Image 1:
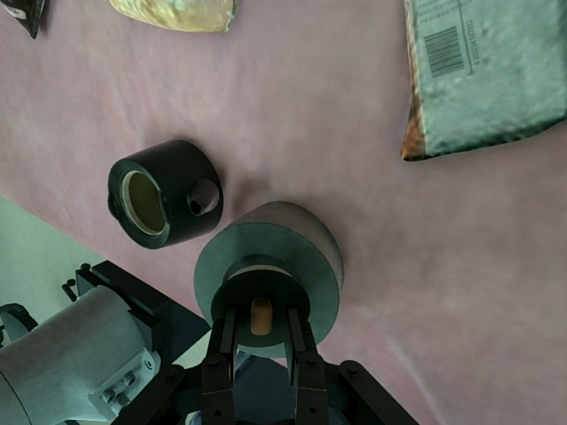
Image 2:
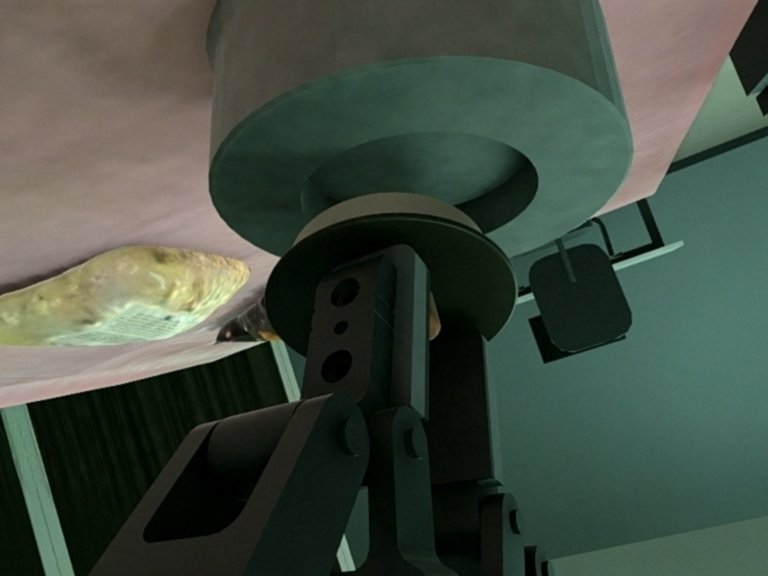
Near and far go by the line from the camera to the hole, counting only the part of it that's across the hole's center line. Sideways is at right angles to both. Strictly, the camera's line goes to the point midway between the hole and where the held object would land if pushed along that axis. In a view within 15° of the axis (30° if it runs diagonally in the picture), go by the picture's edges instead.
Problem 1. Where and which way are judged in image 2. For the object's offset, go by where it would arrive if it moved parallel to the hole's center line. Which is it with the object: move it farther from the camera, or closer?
Move it closer to the camera, 1 mm.
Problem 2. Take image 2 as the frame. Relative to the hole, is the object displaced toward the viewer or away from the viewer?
Away from the viewer
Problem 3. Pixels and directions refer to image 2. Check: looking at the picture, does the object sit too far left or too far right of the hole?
Too far left
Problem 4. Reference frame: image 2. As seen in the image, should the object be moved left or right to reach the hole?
Right
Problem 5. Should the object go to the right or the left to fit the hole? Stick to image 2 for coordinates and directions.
It should go to the right.
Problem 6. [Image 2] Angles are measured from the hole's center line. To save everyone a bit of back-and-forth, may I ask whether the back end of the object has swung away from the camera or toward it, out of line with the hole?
Toward
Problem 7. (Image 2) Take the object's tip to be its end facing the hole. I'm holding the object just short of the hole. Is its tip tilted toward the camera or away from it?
Away from the camera.
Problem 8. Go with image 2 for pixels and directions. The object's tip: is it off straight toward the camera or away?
Away, by 19°.
